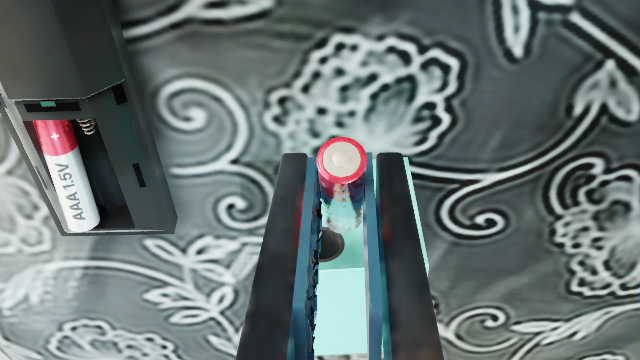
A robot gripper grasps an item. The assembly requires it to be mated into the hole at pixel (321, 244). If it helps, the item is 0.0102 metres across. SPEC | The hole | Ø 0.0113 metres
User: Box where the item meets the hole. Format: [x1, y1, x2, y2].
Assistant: [260, 70, 540, 350]
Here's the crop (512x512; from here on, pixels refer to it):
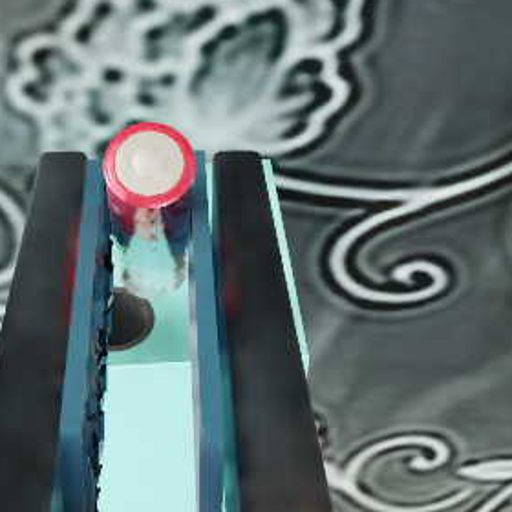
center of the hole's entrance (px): [112, 318]

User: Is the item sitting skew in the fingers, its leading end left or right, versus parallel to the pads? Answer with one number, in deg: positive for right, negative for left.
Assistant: 0
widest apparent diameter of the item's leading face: 71 px
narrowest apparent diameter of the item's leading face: 68 px
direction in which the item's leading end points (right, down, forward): [0.04, 0.31, 0.95]
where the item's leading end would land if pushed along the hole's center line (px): [153, 352]
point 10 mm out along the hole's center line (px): [110, 277]
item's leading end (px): [152, 266]

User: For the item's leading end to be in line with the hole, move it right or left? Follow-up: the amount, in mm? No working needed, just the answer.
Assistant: left, 6.4 mm

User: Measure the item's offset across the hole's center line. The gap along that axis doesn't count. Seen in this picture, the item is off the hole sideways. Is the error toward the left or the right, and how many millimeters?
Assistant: Toward the right, 6.4 mm

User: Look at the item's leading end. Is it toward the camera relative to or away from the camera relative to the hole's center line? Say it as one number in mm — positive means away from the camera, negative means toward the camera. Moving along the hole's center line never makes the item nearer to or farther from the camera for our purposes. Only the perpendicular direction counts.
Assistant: -7.1

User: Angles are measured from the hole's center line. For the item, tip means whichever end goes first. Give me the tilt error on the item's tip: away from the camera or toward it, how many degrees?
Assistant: Away from the camera, 27°
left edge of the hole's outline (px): [77, 319]
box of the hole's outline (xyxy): [77, 291, 147, 346]
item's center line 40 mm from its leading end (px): [149, 173]
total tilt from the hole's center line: 27 degrees
